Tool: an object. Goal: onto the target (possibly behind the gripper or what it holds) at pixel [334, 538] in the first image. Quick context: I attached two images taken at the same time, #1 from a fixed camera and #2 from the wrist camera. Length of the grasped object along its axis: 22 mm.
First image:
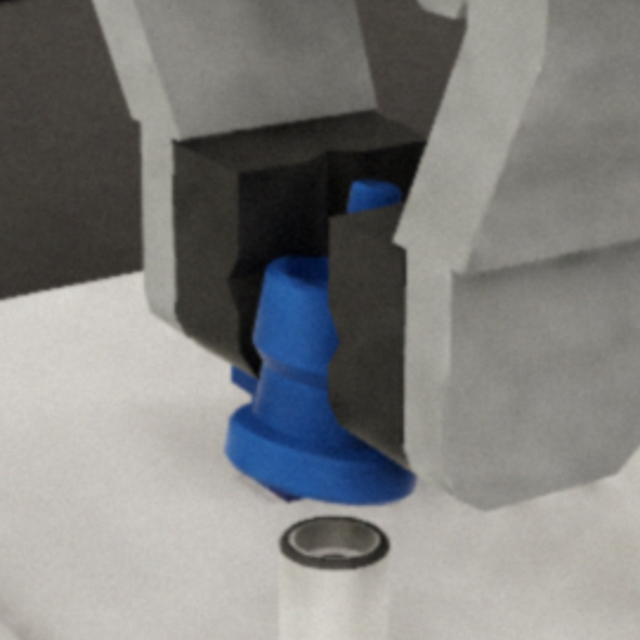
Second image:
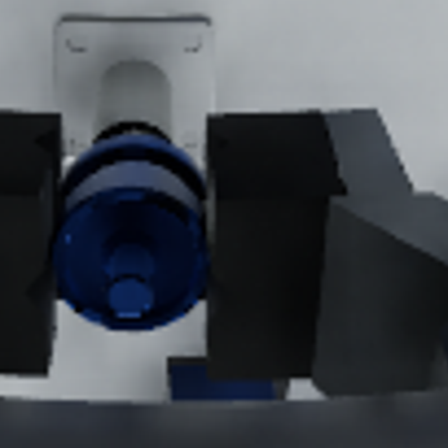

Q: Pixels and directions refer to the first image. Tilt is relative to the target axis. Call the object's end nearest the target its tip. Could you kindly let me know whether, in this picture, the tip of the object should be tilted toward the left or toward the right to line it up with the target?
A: The tip should be tilted toward the right.
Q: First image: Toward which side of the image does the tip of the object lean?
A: Left
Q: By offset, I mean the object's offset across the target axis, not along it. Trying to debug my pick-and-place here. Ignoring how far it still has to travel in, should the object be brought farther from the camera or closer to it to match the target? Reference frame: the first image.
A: Farther
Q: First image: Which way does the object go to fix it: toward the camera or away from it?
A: Away from the camera, 1.1 mm.
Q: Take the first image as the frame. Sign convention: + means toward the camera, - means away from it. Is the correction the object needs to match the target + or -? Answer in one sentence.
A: The correction is -.
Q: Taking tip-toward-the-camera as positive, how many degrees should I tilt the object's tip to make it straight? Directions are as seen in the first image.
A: -8 degrees
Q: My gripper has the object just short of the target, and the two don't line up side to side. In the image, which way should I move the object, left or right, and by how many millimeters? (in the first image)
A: Right, 1.3 mm
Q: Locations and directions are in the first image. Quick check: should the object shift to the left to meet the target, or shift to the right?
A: It should shift to the right.
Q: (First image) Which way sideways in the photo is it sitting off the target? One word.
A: left
